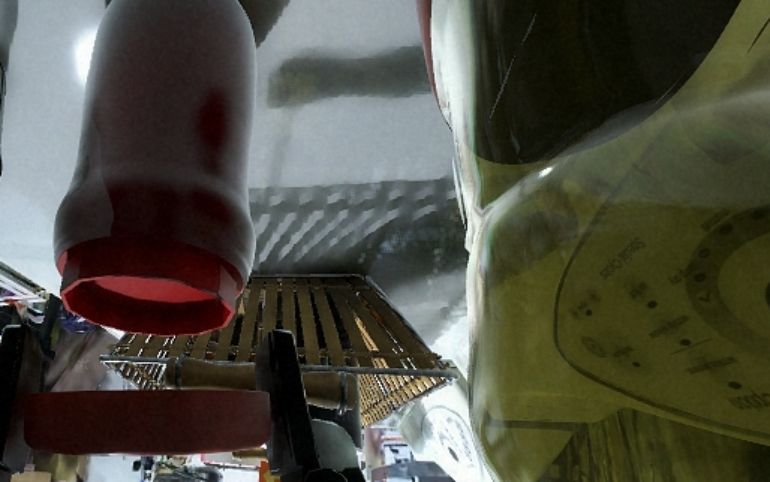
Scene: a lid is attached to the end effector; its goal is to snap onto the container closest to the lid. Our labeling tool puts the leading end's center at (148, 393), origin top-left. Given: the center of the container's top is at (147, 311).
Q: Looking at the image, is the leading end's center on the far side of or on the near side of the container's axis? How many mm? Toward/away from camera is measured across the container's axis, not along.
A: 18.3 mm to the near side
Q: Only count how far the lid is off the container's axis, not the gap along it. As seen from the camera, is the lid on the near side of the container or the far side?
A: near
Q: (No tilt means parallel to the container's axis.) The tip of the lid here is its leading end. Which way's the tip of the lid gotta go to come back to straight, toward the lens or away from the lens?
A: Away
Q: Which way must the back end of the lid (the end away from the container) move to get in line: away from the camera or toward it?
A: Toward it
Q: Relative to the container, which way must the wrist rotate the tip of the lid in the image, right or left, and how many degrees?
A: Right, 6 degrees
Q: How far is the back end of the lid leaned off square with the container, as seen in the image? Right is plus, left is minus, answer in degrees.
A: 6°
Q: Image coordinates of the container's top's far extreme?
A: (145, 335)
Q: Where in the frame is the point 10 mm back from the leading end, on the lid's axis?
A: (149, 430)
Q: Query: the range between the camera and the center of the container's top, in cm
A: 15.2 cm
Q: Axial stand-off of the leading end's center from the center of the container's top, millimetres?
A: 30.6 mm
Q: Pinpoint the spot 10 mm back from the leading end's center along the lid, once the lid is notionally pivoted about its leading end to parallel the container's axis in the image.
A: (145, 430)
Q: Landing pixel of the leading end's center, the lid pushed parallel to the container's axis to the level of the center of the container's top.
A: (159, 291)
